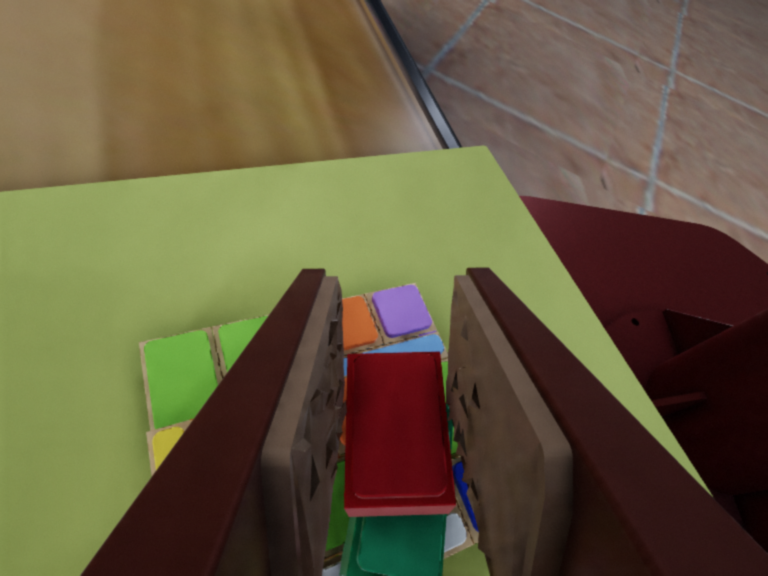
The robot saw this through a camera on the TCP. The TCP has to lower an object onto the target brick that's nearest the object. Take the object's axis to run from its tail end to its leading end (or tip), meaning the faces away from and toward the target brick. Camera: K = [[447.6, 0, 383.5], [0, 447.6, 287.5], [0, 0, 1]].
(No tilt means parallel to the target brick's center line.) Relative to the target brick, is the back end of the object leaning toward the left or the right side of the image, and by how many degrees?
Toward the left side, 12.9 degrees

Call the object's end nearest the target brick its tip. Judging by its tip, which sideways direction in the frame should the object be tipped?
Left

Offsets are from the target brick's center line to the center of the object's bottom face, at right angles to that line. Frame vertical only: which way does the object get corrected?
Toward the bottom

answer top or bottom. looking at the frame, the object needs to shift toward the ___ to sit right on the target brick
bottom

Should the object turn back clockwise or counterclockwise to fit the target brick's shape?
clockwise

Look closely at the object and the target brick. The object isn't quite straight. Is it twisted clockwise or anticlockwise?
anticlockwise

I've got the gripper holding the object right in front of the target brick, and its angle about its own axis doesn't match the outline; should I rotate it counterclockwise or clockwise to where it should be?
Rotate it 10.6° clockwise.

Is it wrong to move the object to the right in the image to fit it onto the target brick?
No

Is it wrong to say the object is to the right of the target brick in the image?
Yes

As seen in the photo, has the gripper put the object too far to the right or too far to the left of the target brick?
It has put it too far to the left.
